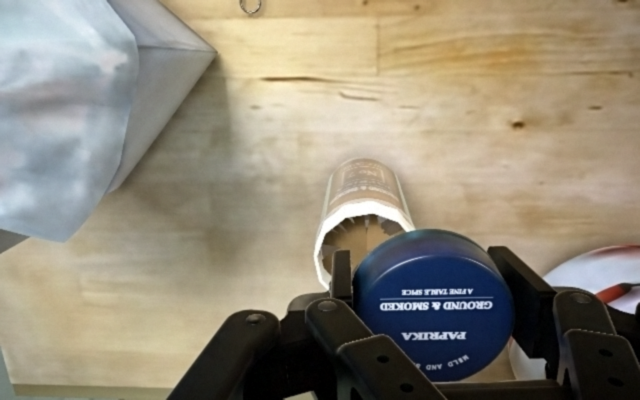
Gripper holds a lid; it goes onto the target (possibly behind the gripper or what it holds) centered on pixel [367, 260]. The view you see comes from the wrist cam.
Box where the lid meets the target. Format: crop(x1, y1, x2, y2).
crop(270, 30, 640, 400)
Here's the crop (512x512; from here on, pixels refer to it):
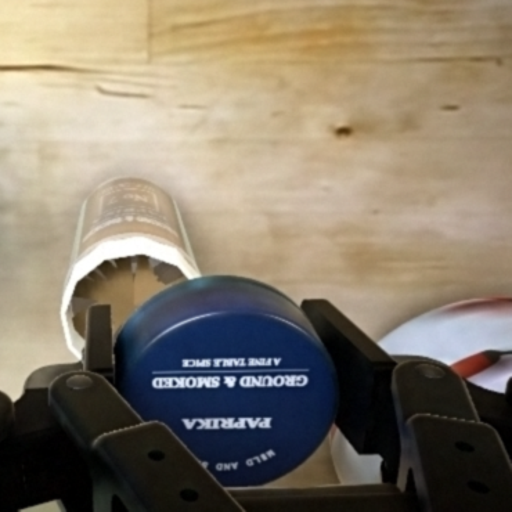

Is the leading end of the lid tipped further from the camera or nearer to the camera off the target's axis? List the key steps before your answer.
Leading end at [213, 368]
10 mm back along its center line: [221, 392]
If it were straight, that would be at [220, 389]
The difference has a component of 3.0 px further from the camera
At about 3.73 px/mm, that's 3.0 / 3.73 = 0.8 mm
Its tail end leans asin(0.8 / 10) = 5° that way, so its leading end points nearer to the camera
So: Nearer

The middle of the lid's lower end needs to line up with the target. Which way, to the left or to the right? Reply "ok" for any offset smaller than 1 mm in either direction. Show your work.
Leading end at [213, 368], target at [135, 319]
Gap along the axis ≈ 34.9 mm
Pushed straight on, it lands at [195, 310]
Its miss has a component of 61.3 px to the right
Scale that way ≈ 3.31 px/mm
Offset = 61.3 / 3.31 = 18.5 mm
So: Left
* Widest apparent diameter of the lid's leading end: 210 px
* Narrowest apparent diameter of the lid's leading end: 174 px
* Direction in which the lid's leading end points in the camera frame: [0.02, -0.37, 0.93]
